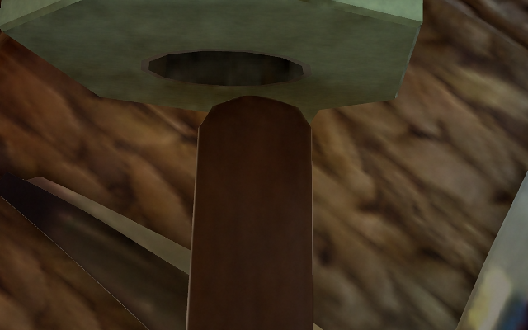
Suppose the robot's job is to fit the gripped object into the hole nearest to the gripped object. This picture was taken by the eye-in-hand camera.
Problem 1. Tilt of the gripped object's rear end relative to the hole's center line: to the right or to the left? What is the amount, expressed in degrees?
right, 1°
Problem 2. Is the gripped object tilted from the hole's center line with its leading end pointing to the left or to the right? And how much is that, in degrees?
left, 1°
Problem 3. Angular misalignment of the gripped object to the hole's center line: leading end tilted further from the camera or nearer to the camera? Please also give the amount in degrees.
nearer, 4°
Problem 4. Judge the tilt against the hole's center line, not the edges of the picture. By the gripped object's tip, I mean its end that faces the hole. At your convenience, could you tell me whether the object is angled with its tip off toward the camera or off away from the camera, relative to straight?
Toward
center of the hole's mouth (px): [224, 70]
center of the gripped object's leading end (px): [254, 102]
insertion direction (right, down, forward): [0.05, -0.99, 0.16]
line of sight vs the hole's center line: 72°
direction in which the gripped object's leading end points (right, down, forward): [0.03, -1.00, 0.09]
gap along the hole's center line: 4.7 mm
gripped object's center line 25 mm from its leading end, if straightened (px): [246, 277]
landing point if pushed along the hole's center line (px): [256, 72]
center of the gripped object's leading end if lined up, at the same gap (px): [222, 100]
